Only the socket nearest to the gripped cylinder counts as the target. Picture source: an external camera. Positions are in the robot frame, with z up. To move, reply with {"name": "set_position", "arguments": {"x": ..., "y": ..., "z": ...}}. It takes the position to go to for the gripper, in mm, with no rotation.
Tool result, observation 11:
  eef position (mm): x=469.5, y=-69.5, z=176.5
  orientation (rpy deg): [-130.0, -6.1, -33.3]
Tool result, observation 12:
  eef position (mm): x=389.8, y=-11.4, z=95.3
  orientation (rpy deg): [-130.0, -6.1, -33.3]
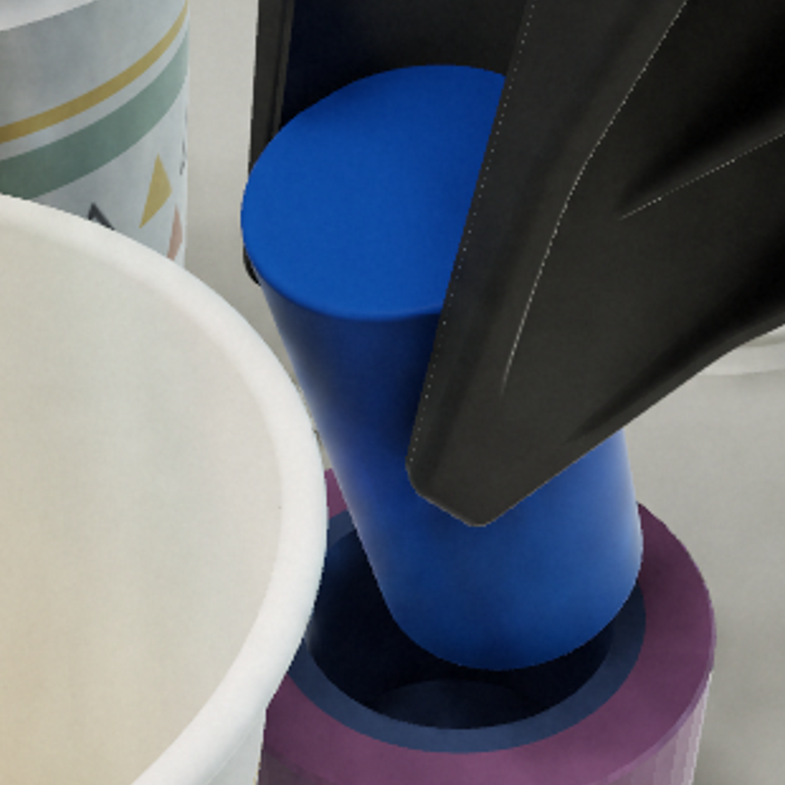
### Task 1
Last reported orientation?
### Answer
[-130.0, -6.1, -33.3]
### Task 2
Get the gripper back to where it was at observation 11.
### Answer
{"name": "set_position", "arguments": {"x": 469.5, "y": -69.5, "z": 176.5}}
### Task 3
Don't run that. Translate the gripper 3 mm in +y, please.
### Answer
{"name": "set_position", "arguments": {"x": 389.8, "y": -8.4, "z": 95.3}}
